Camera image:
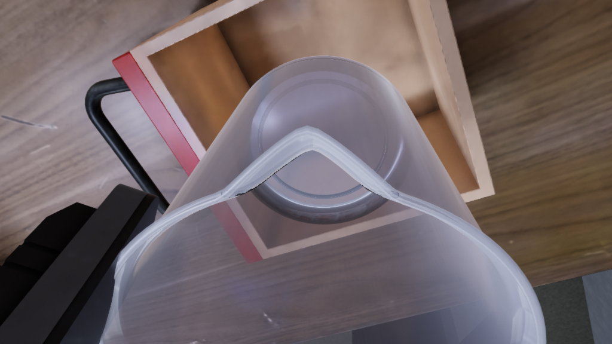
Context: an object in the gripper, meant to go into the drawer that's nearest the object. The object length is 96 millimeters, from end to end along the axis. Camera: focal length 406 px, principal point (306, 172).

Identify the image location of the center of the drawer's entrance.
(322, 126)
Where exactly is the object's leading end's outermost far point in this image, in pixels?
(315, 207)
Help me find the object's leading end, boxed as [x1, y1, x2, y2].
[244, 62, 403, 208]
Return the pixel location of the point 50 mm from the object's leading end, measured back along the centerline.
(319, 218)
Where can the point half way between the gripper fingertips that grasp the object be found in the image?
(321, 281)
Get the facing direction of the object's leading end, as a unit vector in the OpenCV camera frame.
[0.05, -0.48, 0.88]
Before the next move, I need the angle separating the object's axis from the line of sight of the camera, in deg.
24°
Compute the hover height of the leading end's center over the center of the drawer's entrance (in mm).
11.1 mm
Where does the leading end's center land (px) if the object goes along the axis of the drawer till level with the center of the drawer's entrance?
(324, 129)
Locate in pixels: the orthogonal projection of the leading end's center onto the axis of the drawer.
(321, 138)
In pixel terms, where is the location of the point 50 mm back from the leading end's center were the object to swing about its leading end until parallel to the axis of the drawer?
(313, 225)
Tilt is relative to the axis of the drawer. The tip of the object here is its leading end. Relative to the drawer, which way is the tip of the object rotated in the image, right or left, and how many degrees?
Left, 2 degrees
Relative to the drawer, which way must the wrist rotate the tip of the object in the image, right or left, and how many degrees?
Right, 2 degrees
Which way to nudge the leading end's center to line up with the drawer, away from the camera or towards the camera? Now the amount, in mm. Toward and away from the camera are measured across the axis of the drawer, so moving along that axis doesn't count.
Towards, 1.4 mm
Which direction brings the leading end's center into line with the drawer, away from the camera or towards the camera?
Towards
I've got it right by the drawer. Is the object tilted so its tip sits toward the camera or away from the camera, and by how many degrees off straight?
Tip away from the camera, 3°
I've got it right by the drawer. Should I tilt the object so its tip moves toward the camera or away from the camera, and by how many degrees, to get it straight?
Tip toward the camera, 3°
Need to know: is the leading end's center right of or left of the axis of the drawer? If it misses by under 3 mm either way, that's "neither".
neither
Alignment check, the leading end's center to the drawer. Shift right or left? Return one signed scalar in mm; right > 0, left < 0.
-0.7
